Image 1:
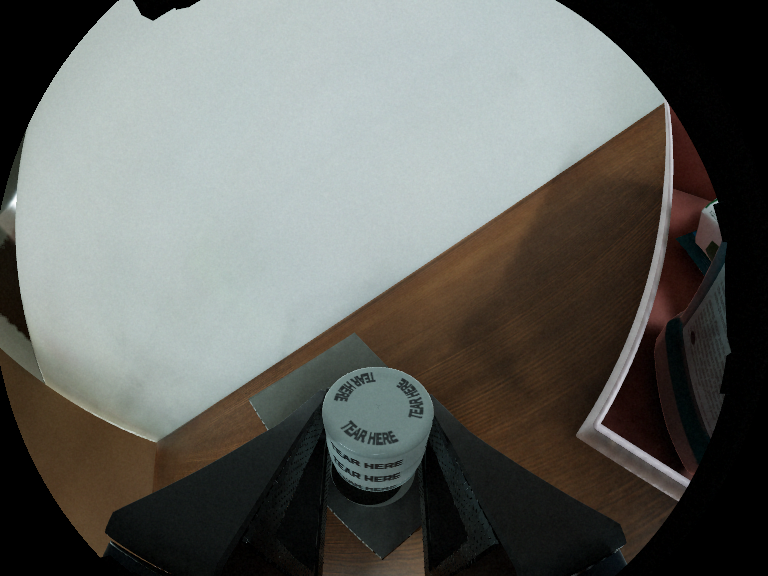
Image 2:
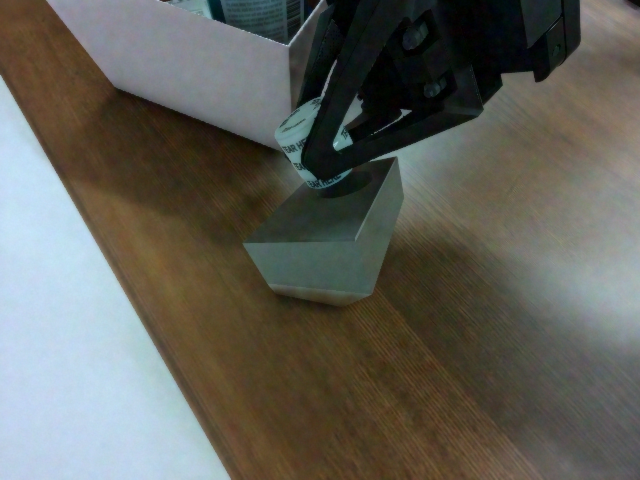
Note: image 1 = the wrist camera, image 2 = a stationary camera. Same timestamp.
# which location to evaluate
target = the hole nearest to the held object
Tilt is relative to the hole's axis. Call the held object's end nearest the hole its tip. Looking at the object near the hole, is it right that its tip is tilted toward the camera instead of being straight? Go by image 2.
No

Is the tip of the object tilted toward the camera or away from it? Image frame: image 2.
away

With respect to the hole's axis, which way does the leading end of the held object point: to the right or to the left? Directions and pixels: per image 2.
Right

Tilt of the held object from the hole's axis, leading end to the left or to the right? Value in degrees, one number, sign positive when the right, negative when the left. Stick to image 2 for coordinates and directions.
12

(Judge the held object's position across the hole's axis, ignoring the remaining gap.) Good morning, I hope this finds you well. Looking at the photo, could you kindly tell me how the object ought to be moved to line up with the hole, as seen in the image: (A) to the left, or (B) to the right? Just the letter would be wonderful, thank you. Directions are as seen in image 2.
B

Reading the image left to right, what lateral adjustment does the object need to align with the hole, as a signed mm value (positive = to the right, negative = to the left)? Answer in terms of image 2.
+4.1 mm

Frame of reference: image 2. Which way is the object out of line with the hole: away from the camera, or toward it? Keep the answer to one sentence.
It is out of line toward the camera.

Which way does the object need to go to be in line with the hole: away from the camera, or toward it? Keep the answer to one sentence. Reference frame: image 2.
It needs to go away from the camera.
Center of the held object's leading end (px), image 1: (376, 452)
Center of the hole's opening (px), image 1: (373, 466)
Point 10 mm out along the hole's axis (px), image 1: (376, 464)
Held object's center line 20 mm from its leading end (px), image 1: (377, 427)
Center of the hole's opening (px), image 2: (344, 183)
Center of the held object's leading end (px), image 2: (332, 169)
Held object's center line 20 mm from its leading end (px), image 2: (313, 138)
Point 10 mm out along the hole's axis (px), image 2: (339, 167)
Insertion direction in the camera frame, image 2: [0.33, 0.80, 0.51]
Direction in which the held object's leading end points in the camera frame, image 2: [0.51, 0.60, 0.61]
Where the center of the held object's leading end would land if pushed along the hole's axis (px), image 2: (337, 187)
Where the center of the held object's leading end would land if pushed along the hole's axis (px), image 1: (373, 456)

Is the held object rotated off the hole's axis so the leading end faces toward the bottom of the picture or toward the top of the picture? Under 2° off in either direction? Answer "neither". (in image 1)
Down

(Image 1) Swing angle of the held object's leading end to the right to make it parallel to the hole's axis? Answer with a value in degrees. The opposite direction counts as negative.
-6

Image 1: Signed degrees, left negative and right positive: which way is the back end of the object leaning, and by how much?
-6°
